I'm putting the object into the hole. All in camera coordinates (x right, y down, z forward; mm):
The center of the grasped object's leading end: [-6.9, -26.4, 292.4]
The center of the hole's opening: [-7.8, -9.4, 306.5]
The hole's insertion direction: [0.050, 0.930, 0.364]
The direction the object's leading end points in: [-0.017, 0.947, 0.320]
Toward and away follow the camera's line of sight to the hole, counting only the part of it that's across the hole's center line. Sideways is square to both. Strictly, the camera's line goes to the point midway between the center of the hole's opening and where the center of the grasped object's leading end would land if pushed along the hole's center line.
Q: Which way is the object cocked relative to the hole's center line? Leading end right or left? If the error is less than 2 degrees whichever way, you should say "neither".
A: left

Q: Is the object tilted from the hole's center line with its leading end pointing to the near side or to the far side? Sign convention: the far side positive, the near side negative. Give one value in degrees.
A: -3

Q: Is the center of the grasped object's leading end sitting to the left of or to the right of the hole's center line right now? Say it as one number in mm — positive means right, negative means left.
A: 1.6

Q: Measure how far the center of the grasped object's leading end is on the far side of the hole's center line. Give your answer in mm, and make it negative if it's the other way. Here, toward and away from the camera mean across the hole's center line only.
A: -7.0
